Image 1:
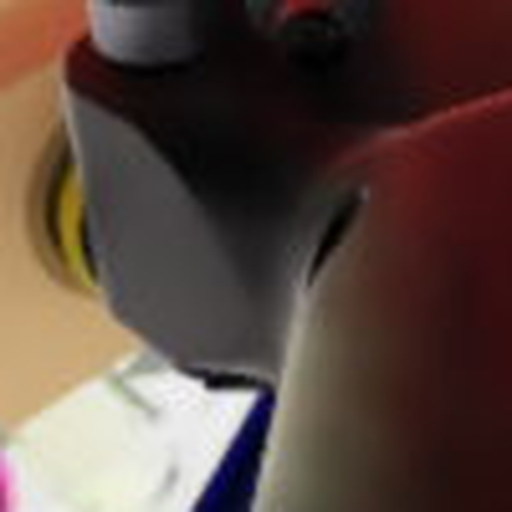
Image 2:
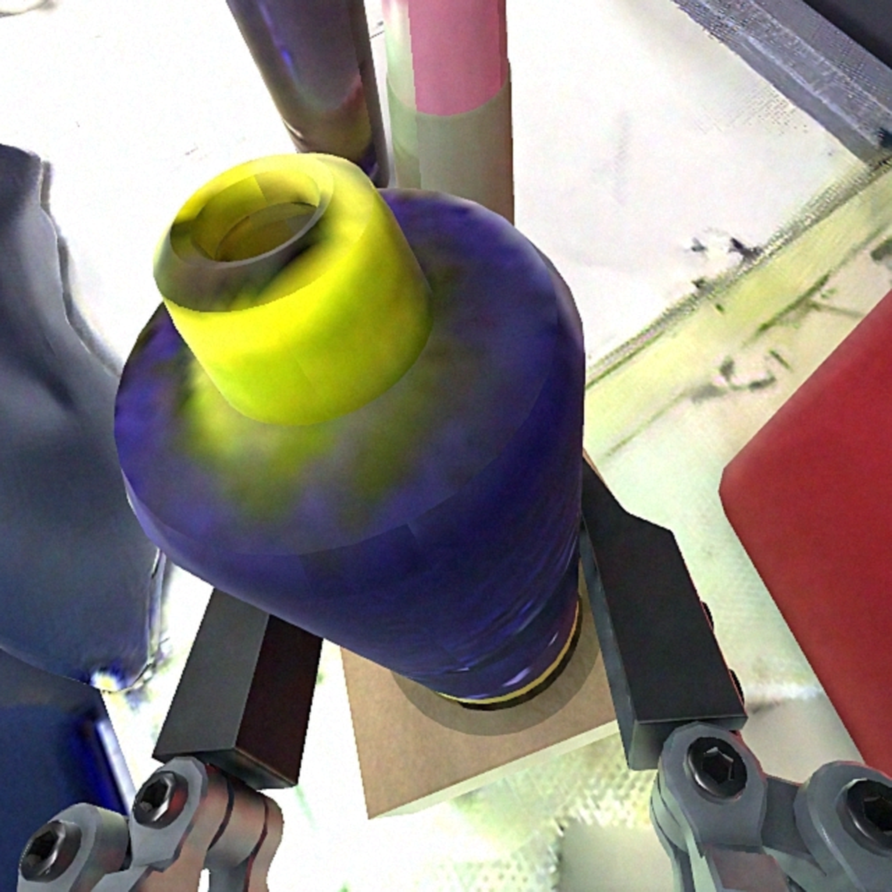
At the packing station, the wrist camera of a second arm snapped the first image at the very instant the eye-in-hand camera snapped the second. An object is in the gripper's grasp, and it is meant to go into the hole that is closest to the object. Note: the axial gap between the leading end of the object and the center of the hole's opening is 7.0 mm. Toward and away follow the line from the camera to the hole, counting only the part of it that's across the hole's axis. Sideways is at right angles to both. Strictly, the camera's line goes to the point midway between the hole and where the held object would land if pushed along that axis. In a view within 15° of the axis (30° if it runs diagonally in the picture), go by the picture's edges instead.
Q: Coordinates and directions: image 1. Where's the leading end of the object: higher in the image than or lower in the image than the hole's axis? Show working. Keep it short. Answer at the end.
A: Leading end at (149, 204), hole at (138, 192)
Gap along the axis ≈ 7.0 mm
Pushed straight in, it lands at (136, 193)
Its miss has a component of 2.7 px toward the bottom of the picture
Scale that way ≈ 3.71 px/mm
Offset = 2.7 / 3.71 = 0.7 mm
Answer: lower

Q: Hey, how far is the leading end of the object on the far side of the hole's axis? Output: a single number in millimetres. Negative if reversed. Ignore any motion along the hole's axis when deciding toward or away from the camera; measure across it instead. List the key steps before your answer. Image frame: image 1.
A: Image 1: leading end at (149, 204), hole at (138, 192)
Image 2: leading end at (478, 595), hole at (485, 605)
Let g be the gap along the axis, d the offset away from image 1's camera, and s the offset downward in image 1
s ≈ 0.7 mm
In image 1 it looks 4.2 mm out along the axis: 0.63 g + 0.77 d = 4.2
In image 2 it looks 0.2 mm across the axis (right is positive): -1.0 d - 0.03 s = 0.2
Solving: g = 6.9 mm, d = -0.2 mm
Answer: -0.2

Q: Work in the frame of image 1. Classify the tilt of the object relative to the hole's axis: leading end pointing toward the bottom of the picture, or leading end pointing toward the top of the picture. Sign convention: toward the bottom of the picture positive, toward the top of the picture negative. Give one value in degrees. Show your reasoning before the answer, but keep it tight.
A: Leading end at (149, 204)
10 mm back along its center line: (171, 216)
If it were straight, that would be at (169, 221)
The difference has a component of 4.8 px toward the top of the picture
At about 3.83 px/mm, that's 4.8 / 3.83 = 1.3 mm
Its tail end leans asin(1.3 / 10) = 7° that way, so its leading end points toward the bottom of the picture
Answer: 7
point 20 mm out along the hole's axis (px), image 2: (467, 583)
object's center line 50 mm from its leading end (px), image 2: (444, 536)
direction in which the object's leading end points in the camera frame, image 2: [0.19, 0.49, 0.85]
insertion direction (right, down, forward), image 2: [0.30, 0.53, 0.79]
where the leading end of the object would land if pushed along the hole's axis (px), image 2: (484, 602)
